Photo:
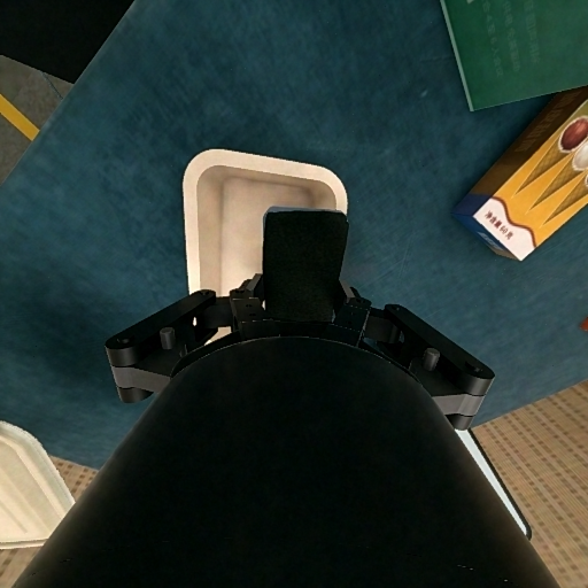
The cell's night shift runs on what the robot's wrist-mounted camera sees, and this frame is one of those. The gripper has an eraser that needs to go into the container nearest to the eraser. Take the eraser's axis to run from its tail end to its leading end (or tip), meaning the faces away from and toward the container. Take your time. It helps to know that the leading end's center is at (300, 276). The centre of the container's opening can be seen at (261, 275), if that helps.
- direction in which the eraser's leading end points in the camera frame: [0.05, -0.57, 0.82]

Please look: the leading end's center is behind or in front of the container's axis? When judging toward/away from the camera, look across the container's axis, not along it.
in front
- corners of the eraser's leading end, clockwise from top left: (267, 204), (346, 210), (324, 327), (268, 322)

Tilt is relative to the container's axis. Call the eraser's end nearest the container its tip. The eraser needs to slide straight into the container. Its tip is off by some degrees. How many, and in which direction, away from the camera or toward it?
5 degrees, toward the camera.

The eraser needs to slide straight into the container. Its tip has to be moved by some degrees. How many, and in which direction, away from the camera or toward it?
5 degrees, away from the camera.

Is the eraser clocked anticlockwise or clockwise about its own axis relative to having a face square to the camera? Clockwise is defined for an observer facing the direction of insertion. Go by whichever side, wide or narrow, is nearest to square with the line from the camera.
clockwise

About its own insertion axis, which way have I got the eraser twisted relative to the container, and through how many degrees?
Counterclockwise, through 6 degrees.

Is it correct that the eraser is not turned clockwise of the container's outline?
Yes
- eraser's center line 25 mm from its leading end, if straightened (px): (304, 290)
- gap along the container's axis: 1.13 cm
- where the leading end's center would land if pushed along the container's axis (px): (299, 270)
